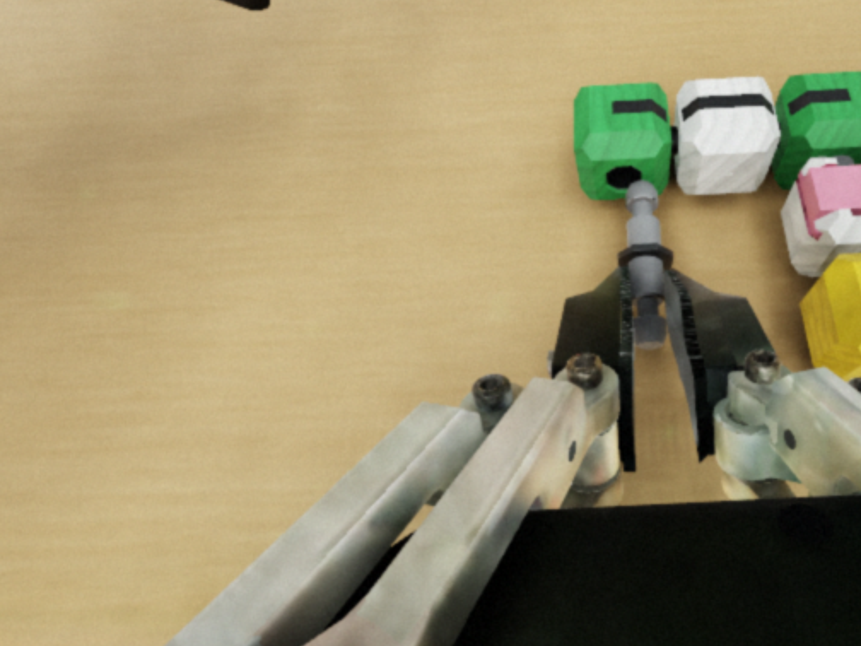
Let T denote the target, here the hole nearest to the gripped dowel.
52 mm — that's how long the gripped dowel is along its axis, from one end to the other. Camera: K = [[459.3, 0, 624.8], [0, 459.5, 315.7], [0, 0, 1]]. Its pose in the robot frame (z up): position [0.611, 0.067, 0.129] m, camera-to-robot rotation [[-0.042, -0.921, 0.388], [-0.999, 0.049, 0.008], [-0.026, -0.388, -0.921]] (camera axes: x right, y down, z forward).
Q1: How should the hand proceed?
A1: Move the gripped dowel 5 mm left and 3 mm toward the camera. Then slide it straight in.
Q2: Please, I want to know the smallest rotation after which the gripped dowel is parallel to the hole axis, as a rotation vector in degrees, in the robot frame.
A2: [0, -1, 1]
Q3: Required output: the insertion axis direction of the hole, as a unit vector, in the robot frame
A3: [1.00, 0.00, 0.03]
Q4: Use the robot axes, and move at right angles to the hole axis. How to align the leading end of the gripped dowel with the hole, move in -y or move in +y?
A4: +y
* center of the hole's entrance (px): (624, 179)
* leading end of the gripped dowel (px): (641, 187)
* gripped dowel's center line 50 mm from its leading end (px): (649, 338)
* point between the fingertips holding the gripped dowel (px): (644, 279)
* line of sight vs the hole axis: 52°
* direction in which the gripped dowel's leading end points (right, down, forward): [-0.03, -0.93, 0.38]
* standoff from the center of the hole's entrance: 1 mm
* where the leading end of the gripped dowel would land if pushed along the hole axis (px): (640, 183)
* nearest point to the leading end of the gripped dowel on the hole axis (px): (624, 182)
